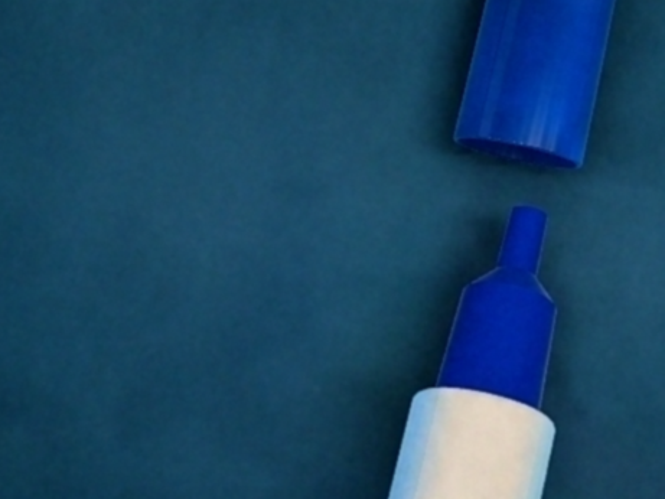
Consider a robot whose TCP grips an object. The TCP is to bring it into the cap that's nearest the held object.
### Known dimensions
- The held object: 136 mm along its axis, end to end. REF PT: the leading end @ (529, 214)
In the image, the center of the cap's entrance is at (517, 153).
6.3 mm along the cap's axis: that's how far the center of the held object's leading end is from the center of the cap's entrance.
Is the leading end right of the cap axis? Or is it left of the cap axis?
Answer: right

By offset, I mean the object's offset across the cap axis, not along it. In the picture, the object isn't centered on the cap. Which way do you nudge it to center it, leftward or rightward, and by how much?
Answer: Leftward, 2.7 mm

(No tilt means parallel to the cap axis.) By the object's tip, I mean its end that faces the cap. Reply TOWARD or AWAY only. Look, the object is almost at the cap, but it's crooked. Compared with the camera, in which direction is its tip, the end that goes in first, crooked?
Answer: AWAY

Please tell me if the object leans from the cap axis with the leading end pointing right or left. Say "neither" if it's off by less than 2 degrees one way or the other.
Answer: neither

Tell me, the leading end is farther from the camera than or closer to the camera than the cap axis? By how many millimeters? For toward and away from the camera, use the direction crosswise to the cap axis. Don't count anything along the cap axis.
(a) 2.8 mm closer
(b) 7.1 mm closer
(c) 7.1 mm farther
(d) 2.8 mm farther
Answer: a
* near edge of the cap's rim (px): (518, 145)
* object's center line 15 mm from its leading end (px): (499, 345)
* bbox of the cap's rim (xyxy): [457, 138, 577, 168]
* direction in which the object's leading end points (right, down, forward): [0.22, -0.95, 0.24]
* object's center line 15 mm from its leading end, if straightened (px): (498, 352)
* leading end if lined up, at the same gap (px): (504, 210)
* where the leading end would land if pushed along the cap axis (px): (542, 155)
